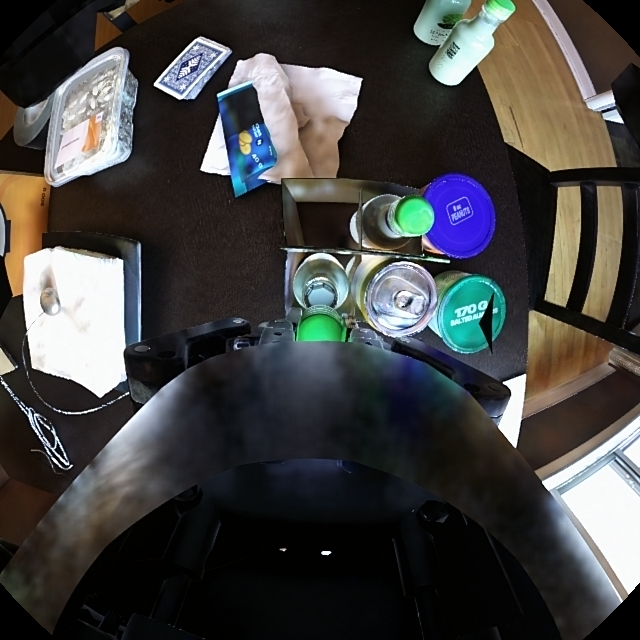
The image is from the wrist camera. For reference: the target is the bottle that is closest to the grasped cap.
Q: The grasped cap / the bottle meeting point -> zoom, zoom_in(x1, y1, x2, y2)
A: zoom_in(260, 250, 370, 360)
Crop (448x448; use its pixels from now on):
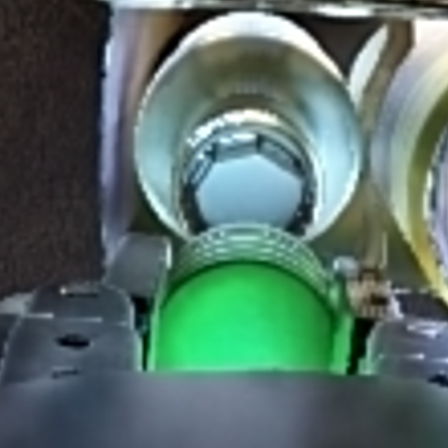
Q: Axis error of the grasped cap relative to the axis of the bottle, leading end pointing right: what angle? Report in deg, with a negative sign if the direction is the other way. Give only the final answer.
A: 0
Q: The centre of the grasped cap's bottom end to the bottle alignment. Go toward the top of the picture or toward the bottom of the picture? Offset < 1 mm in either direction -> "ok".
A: Up
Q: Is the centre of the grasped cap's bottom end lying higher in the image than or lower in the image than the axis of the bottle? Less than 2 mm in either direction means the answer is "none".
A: Lower
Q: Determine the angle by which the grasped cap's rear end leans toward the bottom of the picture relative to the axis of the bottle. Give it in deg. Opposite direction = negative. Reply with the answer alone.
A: 3
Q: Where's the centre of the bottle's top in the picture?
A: (248, 212)
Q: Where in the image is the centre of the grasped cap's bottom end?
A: (245, 305)
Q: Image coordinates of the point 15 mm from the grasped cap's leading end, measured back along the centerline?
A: (244, 342)
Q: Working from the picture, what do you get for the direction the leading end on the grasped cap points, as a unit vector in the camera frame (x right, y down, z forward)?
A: [0.01, -0.32, 0.95]
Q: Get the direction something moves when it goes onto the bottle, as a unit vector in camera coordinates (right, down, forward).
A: [0.01, -0.27, 0.96]
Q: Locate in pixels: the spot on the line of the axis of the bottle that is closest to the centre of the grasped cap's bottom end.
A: (248, 221)
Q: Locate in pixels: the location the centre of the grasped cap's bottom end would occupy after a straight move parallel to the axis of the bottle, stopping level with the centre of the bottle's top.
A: (245, 294)
